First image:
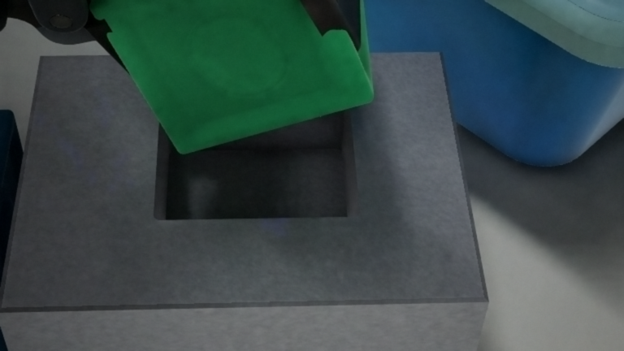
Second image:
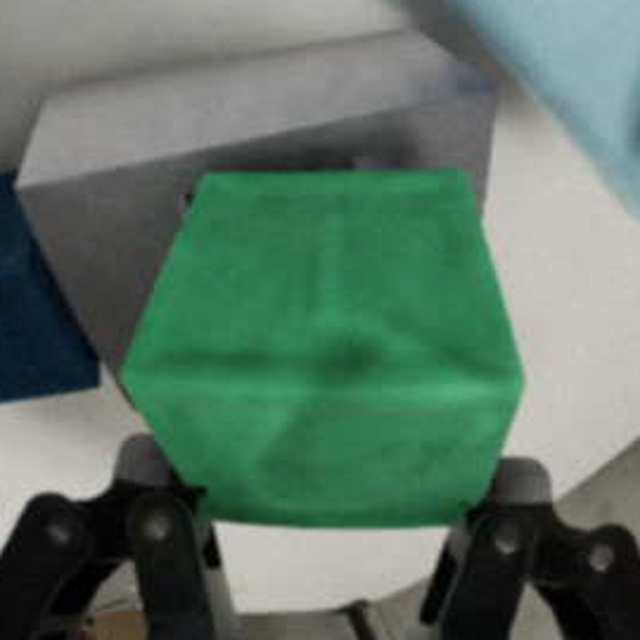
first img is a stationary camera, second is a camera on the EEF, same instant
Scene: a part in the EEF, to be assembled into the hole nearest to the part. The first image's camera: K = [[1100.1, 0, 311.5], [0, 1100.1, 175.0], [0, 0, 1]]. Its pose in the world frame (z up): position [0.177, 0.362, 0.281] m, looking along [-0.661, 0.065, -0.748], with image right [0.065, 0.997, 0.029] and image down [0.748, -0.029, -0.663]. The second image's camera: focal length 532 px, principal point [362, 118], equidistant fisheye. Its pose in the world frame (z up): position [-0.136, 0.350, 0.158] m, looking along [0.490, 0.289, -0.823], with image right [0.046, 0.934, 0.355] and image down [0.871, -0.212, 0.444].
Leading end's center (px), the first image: [274, 64]
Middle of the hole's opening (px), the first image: [255, 143]
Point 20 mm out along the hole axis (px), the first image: [255, 92]
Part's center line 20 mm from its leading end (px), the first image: [247, 10]
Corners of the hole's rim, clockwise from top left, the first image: [161, 77], [346, 75], [360, 216], [152, 220]
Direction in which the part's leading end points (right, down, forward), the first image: [0.33, 0.64, 0.69]
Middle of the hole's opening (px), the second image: [299, 255]
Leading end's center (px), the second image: [339, 266]
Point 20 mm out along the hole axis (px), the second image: [321, 307]
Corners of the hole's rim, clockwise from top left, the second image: [175, 197], [394, 148], [393, 294], [220, 341]
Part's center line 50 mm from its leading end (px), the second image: [329, 463]
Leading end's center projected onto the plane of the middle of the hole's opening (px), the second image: [315, 217]
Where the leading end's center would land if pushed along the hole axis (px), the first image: [274, 113]

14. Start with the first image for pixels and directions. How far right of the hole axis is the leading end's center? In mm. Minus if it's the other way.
5.3

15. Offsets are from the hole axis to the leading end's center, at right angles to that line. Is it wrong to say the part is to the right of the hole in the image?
No

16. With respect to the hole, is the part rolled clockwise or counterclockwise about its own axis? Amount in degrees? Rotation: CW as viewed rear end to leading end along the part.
0°

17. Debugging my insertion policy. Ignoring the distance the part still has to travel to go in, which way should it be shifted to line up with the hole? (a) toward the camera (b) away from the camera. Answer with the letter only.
a

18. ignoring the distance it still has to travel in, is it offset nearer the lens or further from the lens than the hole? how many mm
further from the lens, 11.9 mm

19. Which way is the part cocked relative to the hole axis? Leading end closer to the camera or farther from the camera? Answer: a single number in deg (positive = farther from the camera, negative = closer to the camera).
-2

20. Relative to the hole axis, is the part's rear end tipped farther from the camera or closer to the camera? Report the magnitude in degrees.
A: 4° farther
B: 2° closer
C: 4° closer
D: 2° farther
D

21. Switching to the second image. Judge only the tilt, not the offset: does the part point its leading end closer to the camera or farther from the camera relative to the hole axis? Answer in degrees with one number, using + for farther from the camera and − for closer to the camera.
7
